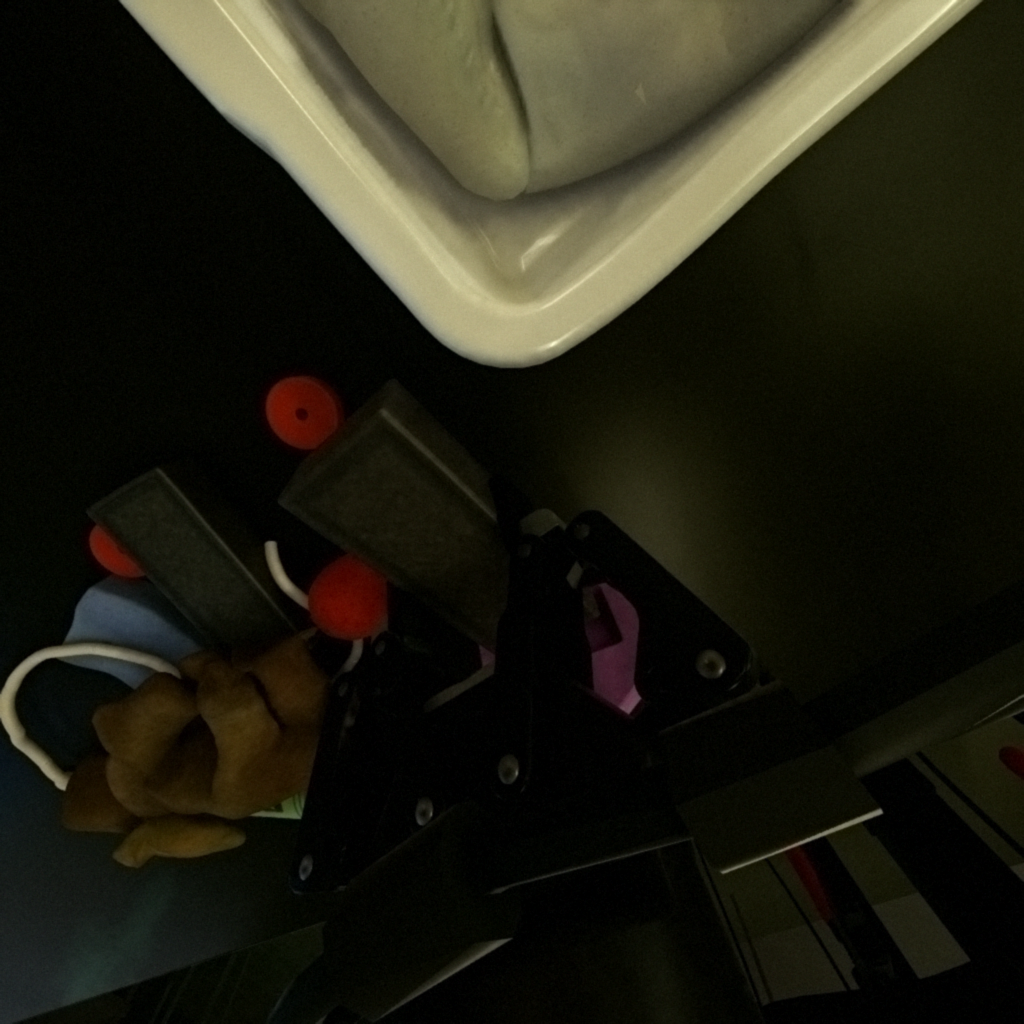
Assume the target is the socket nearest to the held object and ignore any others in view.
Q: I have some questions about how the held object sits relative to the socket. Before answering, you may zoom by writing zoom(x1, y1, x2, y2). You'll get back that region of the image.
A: zoom(310, 380, 710, 780)
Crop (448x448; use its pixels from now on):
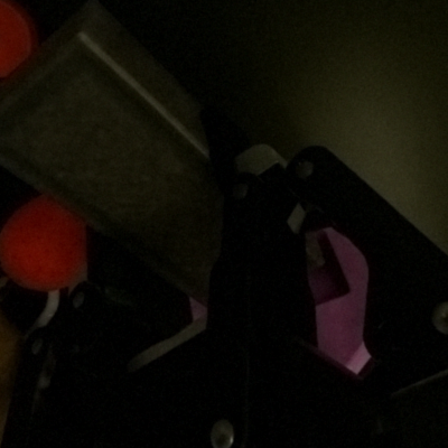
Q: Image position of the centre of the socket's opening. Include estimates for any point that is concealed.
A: (280, 280)
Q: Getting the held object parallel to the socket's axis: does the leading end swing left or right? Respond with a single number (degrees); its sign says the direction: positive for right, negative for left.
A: -18
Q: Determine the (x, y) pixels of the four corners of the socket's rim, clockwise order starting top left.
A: (217, 270), (324, 228), (351, 292), (233, 337)
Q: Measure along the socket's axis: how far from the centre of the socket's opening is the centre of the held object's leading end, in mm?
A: 9.4 mm
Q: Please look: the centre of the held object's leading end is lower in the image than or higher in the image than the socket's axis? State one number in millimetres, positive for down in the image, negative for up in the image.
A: -2.2
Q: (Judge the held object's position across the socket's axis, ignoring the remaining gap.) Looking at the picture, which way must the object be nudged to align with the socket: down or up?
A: Down
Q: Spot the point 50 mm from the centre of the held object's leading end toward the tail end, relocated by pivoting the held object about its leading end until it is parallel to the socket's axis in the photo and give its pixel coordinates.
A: (228, 210)
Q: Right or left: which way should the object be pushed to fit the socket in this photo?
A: It should be pushed to the right.
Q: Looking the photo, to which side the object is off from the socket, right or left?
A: Left
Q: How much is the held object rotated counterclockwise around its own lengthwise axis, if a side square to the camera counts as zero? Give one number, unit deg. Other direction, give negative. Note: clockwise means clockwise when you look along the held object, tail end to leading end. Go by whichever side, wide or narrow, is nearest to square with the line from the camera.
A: -28
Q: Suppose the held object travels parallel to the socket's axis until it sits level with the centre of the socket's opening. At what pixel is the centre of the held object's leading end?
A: (275, 276)
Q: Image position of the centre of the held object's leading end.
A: (269, 268)
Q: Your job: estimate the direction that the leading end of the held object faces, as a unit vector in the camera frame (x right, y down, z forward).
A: [0.62, 0.61, 0.49]
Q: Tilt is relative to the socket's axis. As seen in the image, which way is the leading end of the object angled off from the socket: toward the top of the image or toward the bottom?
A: bottom
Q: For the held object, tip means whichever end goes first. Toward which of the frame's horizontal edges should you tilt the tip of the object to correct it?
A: Toward the top edge
